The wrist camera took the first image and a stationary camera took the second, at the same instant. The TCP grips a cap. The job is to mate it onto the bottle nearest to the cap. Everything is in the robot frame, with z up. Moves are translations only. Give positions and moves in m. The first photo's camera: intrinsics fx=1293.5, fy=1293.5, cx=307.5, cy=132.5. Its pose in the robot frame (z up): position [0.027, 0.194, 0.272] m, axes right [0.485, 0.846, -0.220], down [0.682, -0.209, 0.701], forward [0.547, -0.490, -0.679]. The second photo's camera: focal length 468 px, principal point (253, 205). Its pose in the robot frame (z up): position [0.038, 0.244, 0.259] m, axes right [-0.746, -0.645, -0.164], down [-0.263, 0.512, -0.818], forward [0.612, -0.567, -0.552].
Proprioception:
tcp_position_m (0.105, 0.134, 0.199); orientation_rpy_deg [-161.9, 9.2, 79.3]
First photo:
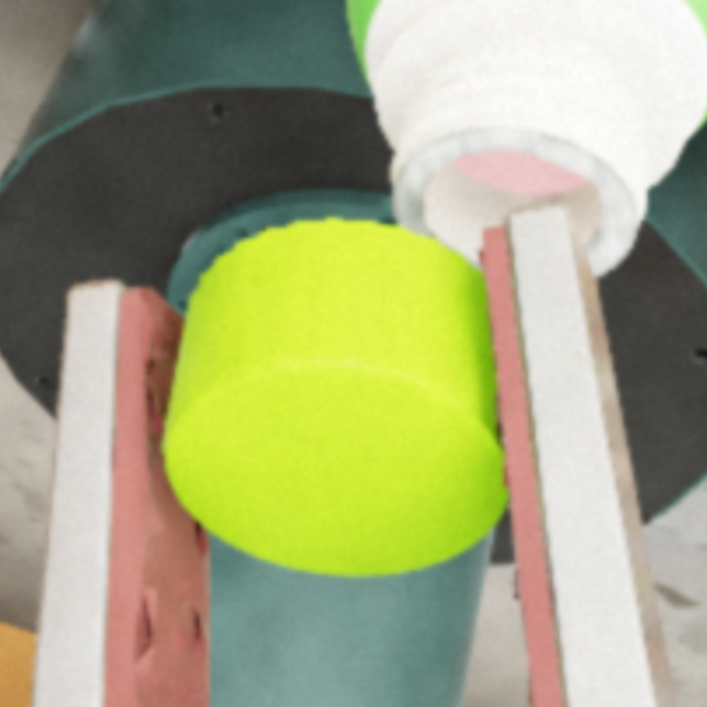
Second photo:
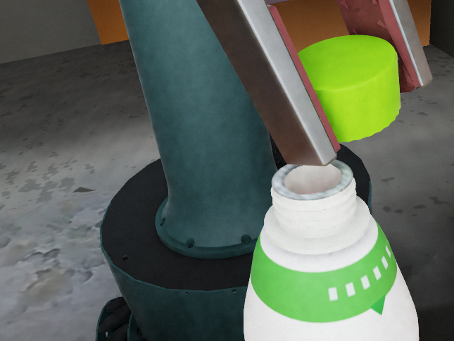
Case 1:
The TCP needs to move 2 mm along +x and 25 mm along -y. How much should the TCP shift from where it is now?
(0.002, -0.025, 0.000)
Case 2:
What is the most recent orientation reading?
[-161.9, 9.2, 79.3]
